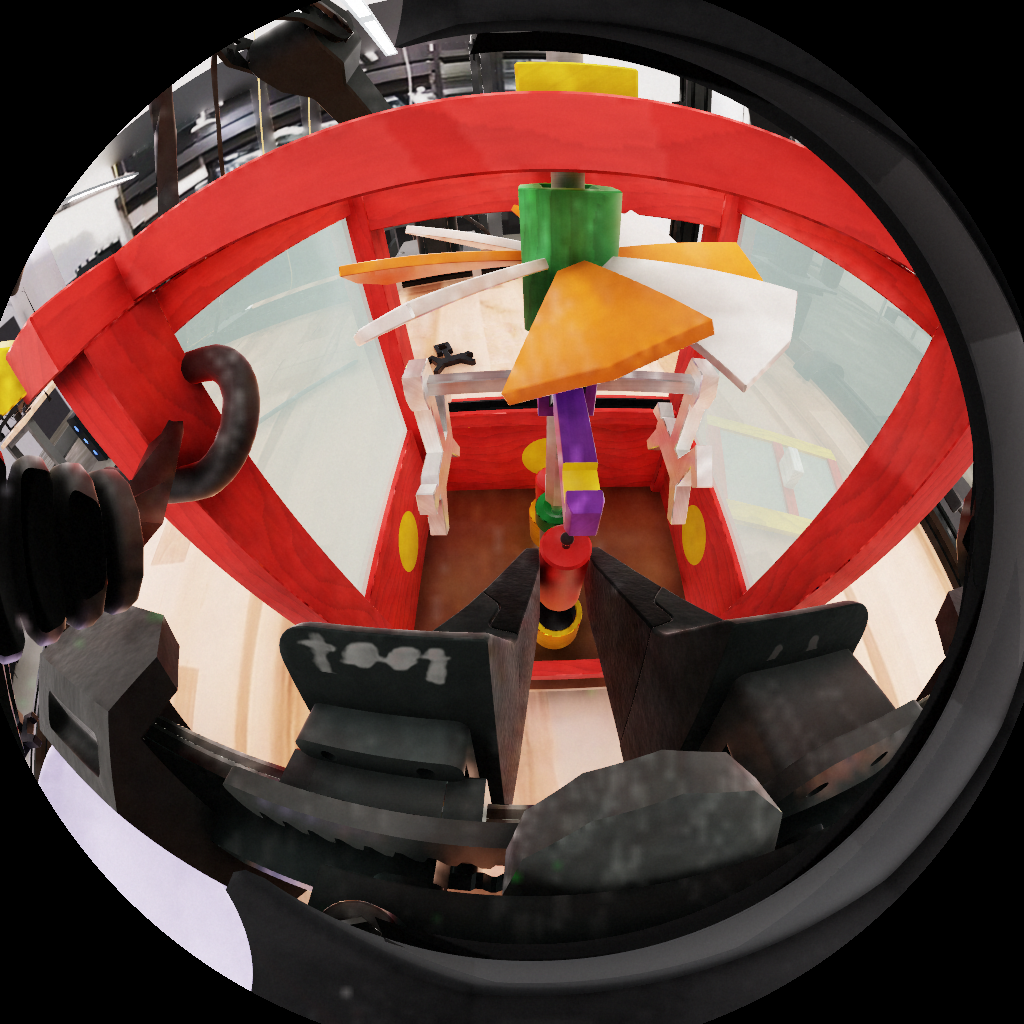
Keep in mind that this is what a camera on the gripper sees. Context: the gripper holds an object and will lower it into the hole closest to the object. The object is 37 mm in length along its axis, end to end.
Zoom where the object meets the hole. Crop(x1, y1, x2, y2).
crop(460, 490, 610, 640)
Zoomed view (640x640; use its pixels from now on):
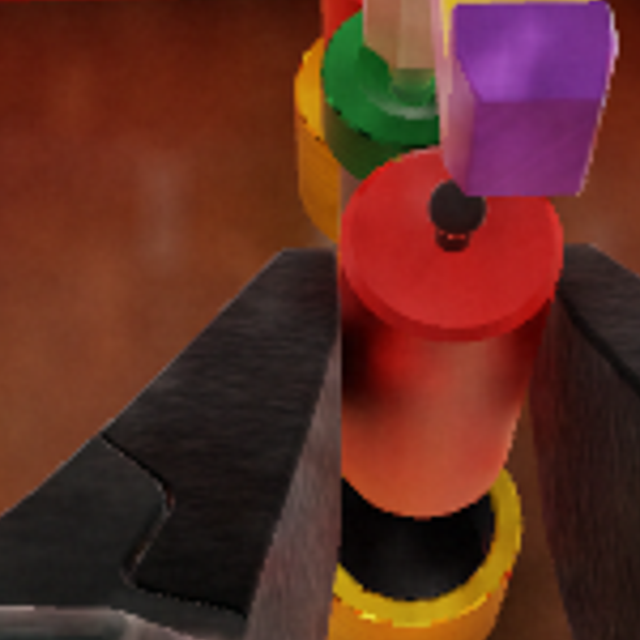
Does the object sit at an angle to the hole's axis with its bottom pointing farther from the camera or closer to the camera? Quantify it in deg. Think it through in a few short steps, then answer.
If it were straight, the object would be seen about 24° from end-on
It's seen about 23° from end-on
Its tail end leans 24 - 23 = 1° closer to the camera, so its bottom points farther from the camera
Answer: 1° farther
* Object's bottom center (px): (420, 437)
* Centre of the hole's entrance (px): (410, 520)
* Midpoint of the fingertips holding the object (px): (430, 322)
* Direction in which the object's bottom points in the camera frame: [0.04, 0.57, 0.82]
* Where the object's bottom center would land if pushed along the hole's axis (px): (409, 522)
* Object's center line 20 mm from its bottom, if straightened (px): (434, 318)
